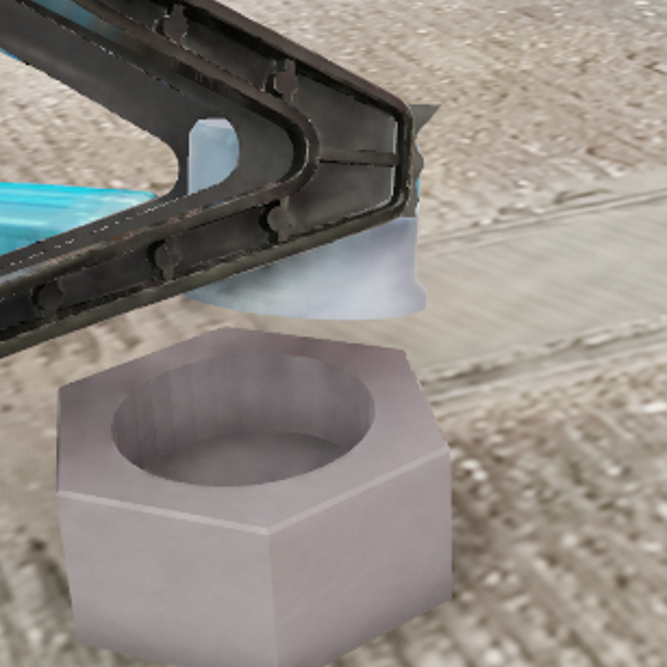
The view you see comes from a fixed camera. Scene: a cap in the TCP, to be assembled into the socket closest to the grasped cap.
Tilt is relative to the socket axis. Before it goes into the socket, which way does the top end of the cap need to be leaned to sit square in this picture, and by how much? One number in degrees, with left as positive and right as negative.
8°

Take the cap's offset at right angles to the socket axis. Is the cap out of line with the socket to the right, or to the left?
right

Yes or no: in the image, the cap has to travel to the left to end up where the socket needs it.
Yes

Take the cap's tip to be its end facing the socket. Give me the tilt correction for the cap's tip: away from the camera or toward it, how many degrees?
Away from the camera, 14°

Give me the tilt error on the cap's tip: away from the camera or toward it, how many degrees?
Toward the camera, 14°

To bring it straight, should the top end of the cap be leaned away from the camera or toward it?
Lean it 14 degrees toward the camera.

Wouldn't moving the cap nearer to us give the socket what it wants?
Yes
